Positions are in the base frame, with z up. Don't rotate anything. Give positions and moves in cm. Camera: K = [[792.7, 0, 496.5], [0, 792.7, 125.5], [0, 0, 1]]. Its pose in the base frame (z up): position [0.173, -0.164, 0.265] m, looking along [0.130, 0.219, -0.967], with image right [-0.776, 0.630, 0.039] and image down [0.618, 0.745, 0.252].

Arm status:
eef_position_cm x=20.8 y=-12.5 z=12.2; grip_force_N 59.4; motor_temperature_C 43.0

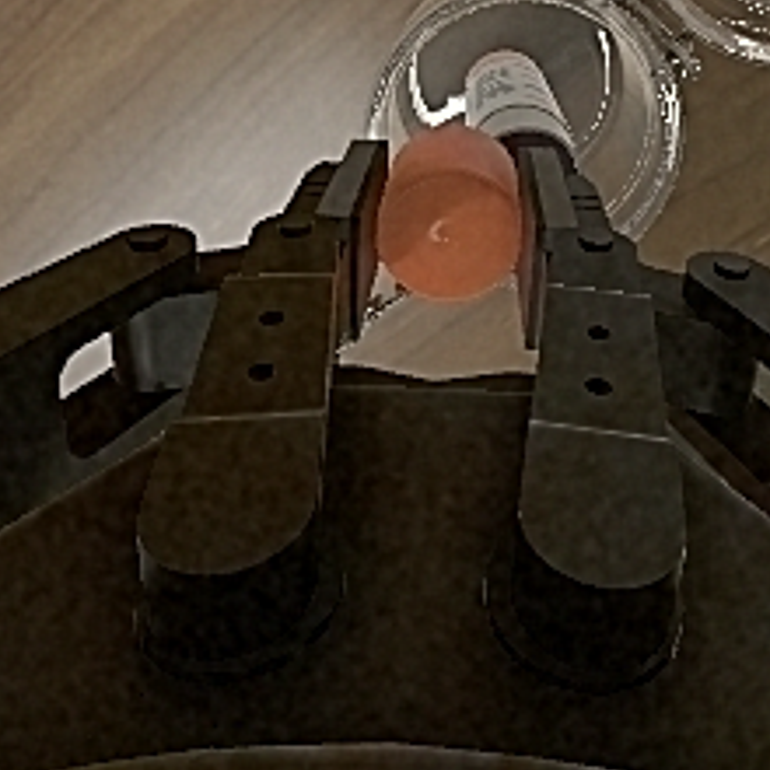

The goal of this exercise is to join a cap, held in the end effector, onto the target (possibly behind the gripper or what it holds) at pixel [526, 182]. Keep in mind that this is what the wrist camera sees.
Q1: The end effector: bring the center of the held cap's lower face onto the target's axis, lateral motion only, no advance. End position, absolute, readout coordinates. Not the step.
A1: x=19.7 y=-11.4 z=12.2

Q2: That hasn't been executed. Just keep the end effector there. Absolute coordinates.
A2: x=20.8 y=-12.5 z=12.2
